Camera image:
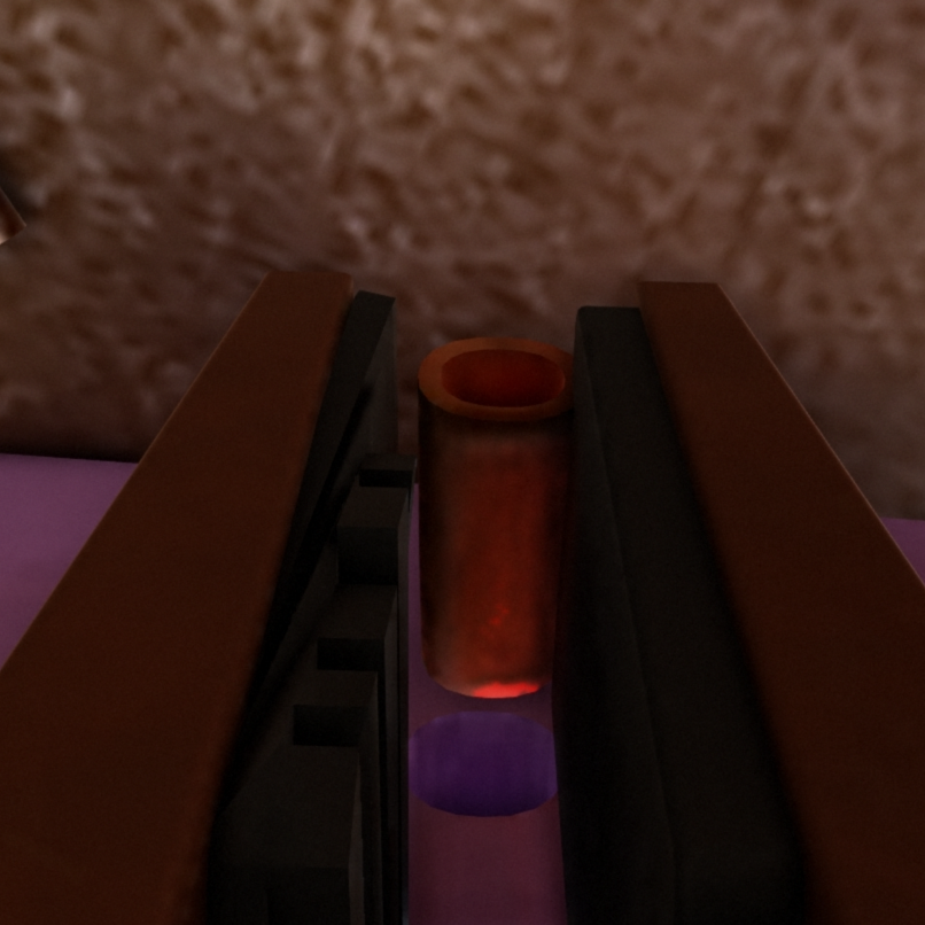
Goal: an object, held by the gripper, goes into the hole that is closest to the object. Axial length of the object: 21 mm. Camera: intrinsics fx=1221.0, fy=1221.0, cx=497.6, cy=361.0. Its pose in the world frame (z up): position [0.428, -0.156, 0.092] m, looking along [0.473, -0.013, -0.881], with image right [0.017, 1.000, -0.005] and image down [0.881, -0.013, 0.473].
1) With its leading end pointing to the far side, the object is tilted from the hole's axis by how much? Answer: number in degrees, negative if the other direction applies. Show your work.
If it were straight, the object would be seen about 48° from end-on
It's seen about 41° from end-on
Its rear end leans 48 - 41 = 7° to the near side, so its leading end points to the far side
Answer: +7
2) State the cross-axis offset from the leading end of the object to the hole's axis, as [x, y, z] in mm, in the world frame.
[0.0, -0.3, -0.1]
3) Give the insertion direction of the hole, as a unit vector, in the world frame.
[1.00, -0.04, 0.00]
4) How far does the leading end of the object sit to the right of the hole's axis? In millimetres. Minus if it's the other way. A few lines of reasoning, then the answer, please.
Leading end at (491, 650), hole at (483, 761)
Gap along the axis ≈ 9.3 mm
Pushed straight in, it lands at (488, 762)
Its miss has a component of 4.5 px right
Scale that way ≈ 15.59 px/mm
Offset = 4.5 / 15.59 = 0.3 mm
Answer: +0.3
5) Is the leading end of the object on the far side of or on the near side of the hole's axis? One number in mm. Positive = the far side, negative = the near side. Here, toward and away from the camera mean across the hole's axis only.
-0.1
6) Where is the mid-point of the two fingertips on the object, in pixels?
(486, 513)
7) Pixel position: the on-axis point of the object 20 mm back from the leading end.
(501, 387)
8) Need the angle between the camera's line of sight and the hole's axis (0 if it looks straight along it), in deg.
44°
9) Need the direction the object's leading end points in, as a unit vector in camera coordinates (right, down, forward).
[-0.03, 0.81, 0.59]
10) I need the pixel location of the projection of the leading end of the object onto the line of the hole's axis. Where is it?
(486, 650)
